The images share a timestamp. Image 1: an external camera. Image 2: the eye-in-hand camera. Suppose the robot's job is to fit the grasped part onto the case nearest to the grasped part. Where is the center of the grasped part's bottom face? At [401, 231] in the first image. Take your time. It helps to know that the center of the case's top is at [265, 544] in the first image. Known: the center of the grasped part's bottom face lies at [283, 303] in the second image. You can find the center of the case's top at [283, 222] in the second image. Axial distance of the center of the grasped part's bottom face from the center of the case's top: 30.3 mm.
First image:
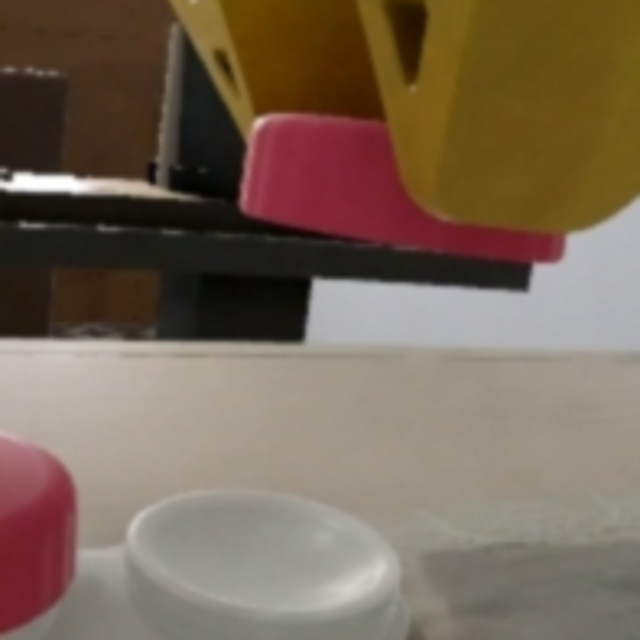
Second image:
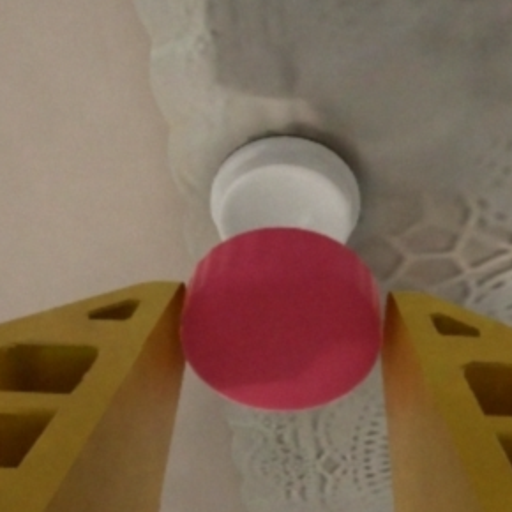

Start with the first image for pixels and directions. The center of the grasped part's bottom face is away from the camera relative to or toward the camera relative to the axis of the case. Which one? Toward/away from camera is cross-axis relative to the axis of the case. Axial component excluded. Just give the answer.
away
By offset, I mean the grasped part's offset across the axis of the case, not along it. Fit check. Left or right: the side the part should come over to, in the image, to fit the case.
Left
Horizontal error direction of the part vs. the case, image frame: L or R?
R
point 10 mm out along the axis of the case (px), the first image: [280, 445]
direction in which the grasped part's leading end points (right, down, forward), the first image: [-0.10, 0.96, 0.27]
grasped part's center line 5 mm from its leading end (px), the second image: [281, 328]
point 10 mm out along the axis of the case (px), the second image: [281, 256]
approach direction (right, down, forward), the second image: [0.01, -0.47, 0.88]
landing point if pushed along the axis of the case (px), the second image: [289, 187]
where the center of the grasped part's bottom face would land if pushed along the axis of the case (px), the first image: [348, 547]
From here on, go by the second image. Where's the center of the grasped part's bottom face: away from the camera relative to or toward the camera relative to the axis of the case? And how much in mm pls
toward, 8.1 mm
